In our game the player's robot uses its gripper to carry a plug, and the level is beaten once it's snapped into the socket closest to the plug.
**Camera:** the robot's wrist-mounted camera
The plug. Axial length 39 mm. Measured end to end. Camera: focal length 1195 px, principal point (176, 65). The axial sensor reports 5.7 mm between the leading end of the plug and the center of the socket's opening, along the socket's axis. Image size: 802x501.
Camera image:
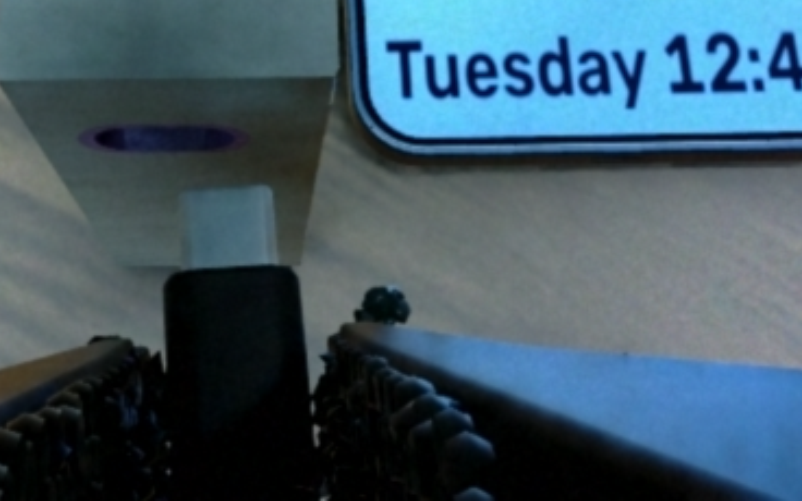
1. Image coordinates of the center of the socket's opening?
(164, 139)

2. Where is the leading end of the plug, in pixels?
(224, 190)

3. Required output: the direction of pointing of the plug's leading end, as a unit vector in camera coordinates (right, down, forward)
[-0.05, -0.91, 0.42]

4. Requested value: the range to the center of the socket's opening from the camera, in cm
11.1 cm

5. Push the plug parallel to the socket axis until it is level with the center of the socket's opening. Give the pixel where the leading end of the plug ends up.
(224, 129)

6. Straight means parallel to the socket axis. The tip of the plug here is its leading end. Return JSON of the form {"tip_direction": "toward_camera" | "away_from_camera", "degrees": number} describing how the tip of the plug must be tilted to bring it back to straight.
{"tip_direction": "toward_camera", "degrees": 6}

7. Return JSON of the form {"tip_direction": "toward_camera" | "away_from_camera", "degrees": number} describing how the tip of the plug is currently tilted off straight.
{"tip_direction": "away_from_camera", "degrees": 6}

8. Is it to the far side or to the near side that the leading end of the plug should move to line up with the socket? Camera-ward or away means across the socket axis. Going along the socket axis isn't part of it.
far side

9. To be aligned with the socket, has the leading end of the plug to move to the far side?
yes

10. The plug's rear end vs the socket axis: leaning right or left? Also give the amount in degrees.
3 deg right

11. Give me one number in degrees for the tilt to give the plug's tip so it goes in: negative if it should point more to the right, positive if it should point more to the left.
-3°

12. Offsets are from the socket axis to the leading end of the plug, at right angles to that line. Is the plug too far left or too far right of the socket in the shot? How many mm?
Right, 5.5 mm

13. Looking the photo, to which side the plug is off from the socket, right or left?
Right
